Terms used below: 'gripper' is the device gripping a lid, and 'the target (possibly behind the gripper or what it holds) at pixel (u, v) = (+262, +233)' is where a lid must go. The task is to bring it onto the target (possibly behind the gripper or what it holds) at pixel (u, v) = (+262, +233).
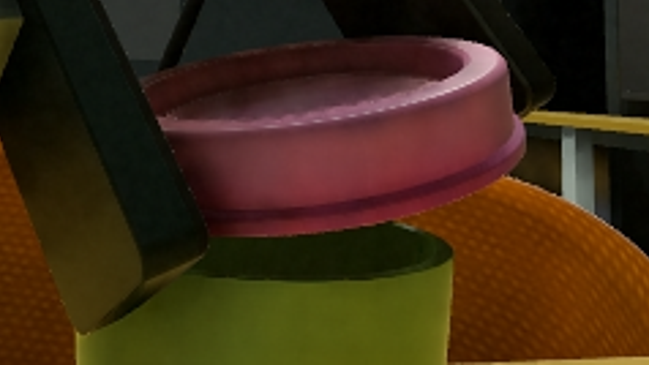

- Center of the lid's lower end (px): x=306, y=151
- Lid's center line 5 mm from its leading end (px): x=300, y=110
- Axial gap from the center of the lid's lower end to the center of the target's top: 10 mm
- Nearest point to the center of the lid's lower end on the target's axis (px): x=265, y=147
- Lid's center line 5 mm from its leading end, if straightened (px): x=307, y=108
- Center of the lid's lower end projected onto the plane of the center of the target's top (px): x=304, y=241

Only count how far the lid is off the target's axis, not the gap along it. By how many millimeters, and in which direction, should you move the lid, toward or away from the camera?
4 mm away from the camera

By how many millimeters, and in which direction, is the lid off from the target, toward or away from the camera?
4 mm toward the camera

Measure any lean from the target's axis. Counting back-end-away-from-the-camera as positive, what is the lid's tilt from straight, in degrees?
-12 degrees

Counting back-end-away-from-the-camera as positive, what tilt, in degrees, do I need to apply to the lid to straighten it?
12 degrees
